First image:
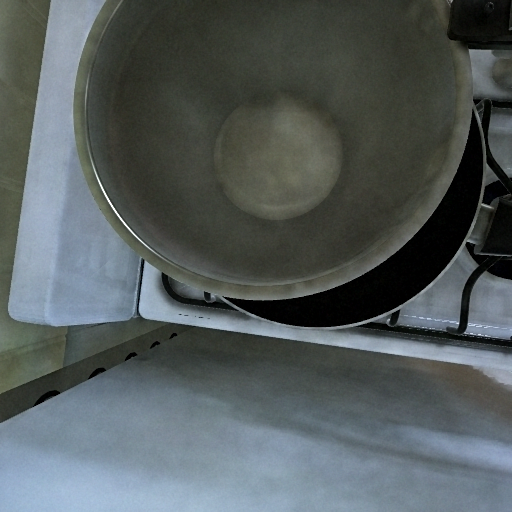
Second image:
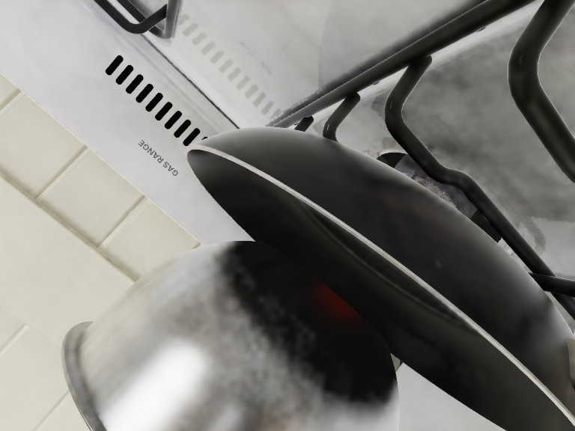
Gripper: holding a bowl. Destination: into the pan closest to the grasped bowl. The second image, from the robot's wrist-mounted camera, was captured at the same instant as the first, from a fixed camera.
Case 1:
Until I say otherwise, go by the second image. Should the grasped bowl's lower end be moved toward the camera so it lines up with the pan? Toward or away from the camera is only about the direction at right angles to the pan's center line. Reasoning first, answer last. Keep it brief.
The second image: leading end at (321, 291), pan at (351, 299)
The first image: leading end at (277, 156), pan at (314, 166)
Let g be the gap along the axis, d the offset away from the second image's camera, and s the offset to the right in the second image
s ≈ -17.8 mm
In the second image it looks 8.5 mm out along the axis: 0.99 g + 0.13 d = 8.5
In the first image it looks -30.6 mm across the axis (right is positive): -0.88 d + 0.47 s = -30.6
Solving: g = 5.3 mm, d = 25.3 mm
=> Yes

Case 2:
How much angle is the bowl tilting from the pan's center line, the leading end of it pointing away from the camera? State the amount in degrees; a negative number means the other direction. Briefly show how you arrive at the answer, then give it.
If it were straight, the bowl would be seen about 84° from end-on
It's seen about 85° from end-on
Its rear end leans 85 - 84 = 1° away from the camera, so its leading end points toward the camera
=> -1
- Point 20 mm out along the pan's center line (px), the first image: (315, 159)
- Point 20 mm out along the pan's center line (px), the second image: (331, 325)
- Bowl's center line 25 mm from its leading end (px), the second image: (298, 321)
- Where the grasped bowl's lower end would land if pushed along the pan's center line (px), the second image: (326, 285)
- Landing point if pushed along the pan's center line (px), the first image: (277, 157)

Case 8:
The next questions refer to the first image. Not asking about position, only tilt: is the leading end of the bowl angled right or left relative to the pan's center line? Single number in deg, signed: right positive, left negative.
1

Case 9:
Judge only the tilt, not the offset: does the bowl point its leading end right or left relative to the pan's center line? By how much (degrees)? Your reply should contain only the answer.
Right, 1°
